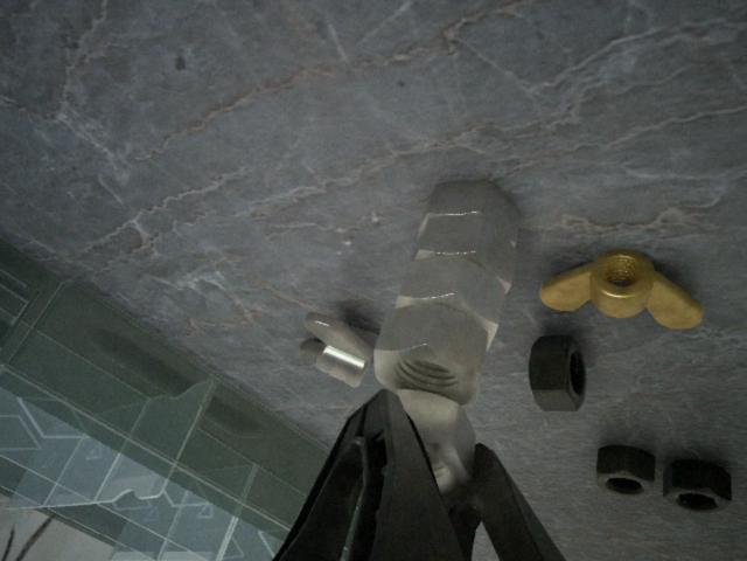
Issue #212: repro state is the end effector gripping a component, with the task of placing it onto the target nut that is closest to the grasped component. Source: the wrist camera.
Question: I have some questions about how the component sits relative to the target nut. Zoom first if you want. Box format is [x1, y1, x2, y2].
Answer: [340, 330, 510, 500]
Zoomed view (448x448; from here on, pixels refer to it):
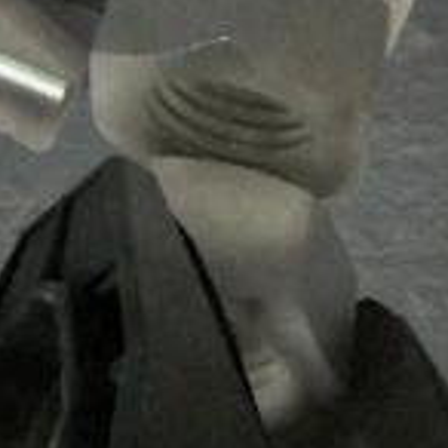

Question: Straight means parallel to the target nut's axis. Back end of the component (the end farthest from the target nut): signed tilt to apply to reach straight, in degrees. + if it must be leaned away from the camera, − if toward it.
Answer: 8°

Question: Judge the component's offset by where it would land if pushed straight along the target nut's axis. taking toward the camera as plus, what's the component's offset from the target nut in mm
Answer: -11.5 mm

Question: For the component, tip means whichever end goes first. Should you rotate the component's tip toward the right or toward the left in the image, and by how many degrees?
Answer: Toward the right, 4°

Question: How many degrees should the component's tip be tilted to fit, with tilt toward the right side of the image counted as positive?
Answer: 4°
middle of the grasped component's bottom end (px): (211, 235)
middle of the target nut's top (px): (224, 137)
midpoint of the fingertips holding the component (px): (210, 282)
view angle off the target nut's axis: 62°
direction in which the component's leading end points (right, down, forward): [0.19, -0.70, 0.69]
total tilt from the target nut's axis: 9°
